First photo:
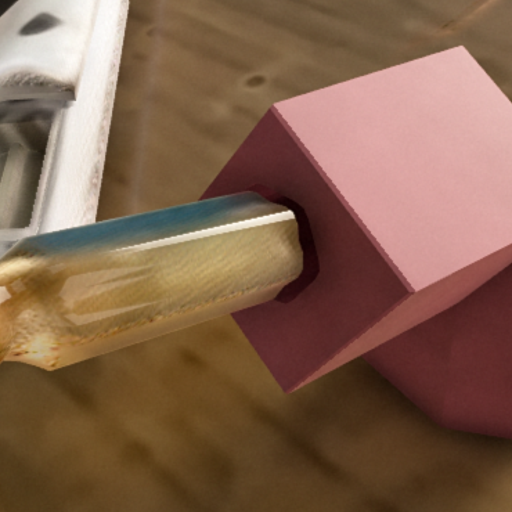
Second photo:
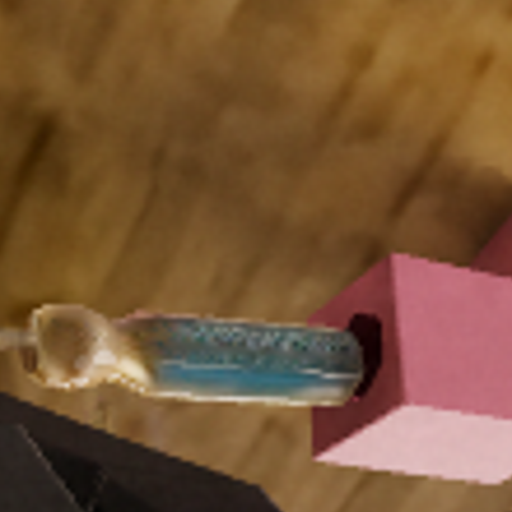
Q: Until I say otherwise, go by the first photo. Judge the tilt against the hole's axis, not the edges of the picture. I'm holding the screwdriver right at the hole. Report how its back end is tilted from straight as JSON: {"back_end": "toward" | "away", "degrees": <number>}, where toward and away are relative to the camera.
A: {"back_end": "toward", "degrees": 7}
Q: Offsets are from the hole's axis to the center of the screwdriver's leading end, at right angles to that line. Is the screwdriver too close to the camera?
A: Yes.
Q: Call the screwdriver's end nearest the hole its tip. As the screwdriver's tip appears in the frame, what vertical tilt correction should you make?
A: Tip tilted up
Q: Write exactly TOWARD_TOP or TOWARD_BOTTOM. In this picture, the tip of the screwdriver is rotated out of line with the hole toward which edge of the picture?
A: TOWARD_BOTTOM
